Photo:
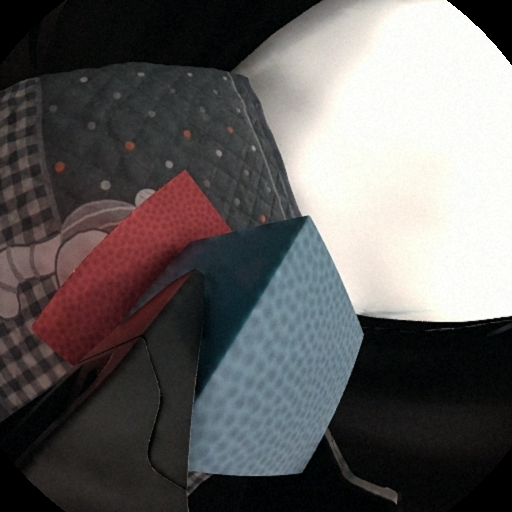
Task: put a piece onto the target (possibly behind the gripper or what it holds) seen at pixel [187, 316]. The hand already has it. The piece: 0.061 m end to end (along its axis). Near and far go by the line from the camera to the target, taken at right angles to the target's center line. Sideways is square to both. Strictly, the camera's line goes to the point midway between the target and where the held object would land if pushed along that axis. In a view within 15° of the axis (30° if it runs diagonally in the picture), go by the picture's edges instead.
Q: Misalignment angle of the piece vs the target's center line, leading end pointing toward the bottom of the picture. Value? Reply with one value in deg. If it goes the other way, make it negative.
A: -1.0
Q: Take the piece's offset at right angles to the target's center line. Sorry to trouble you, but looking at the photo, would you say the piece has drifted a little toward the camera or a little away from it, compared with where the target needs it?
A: away
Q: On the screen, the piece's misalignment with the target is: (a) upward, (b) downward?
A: (b) downward
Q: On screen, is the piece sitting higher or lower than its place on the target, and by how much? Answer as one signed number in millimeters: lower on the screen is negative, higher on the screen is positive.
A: -7 mm
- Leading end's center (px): (193, 334)
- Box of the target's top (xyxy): [28, 168, 284, 434]
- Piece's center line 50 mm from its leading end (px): (279, 370)
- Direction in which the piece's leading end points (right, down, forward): [-0.70, 0.06, 0.71]
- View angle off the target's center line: 28.4°
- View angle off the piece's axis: 31.4°
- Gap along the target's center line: 3 mm
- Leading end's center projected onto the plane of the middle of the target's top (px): (190, 332)
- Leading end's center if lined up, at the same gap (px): (191, 317)
